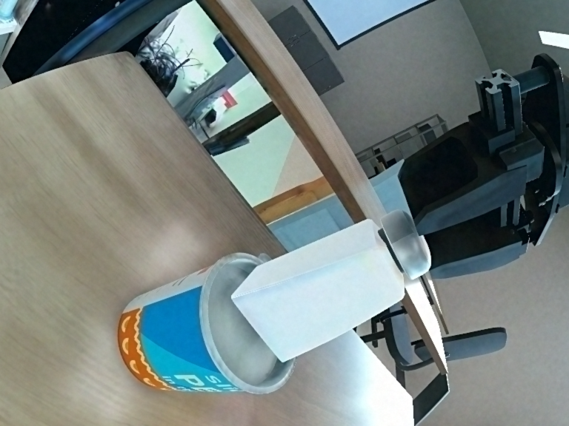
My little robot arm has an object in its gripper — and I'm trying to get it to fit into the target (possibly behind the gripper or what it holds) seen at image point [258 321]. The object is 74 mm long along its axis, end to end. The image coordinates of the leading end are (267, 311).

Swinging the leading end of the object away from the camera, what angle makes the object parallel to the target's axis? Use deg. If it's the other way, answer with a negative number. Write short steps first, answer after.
If it were straight, the object would be seen about 55° from end-on
It's seen about 58° from end-on
Its tail end leans 58 - 55 = 3° away from the camera, so its leading end points toward the camera
=> 3

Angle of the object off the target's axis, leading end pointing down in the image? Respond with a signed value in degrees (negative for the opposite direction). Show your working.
Leading end at (267, 311)
50 mm back along its center line: (368, 264)
If it were straight, that would be at (372, 278)
The difference has a component of 14.4 px up in the image
At about 2.57 px/mm, that's 14.4 / 2.57 = 5.6 mm
Its tail end leans asin(5.6 / 50) = 6° that way, so its leading end points down in the image
=> 6

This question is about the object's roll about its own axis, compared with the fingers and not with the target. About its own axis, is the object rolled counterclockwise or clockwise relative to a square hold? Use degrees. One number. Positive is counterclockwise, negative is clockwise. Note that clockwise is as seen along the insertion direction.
-33

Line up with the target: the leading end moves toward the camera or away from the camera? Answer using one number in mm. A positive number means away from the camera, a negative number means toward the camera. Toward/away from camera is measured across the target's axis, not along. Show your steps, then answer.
Leading end at (267, 311), target at (258, 321)
Gap along the axis ≈ 5.3 mm
Pushed straight in, it lands at (258, 313)
Its miss has a component of 2.2 px away from the camera
Scale that way ≈ 1.32 px/mm
Offset = 2.2 / 1.32 = 1.7 mm
=> -1.7

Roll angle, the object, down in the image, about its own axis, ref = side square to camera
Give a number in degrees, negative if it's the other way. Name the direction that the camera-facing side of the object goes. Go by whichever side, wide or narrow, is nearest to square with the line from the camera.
24
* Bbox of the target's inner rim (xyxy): [208, 258, 295, 386]
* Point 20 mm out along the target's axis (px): (295, 311)
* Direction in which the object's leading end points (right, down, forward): [-0.80, 0.48, 0.34]
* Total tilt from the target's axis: 7°
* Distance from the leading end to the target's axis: 3.8 mm
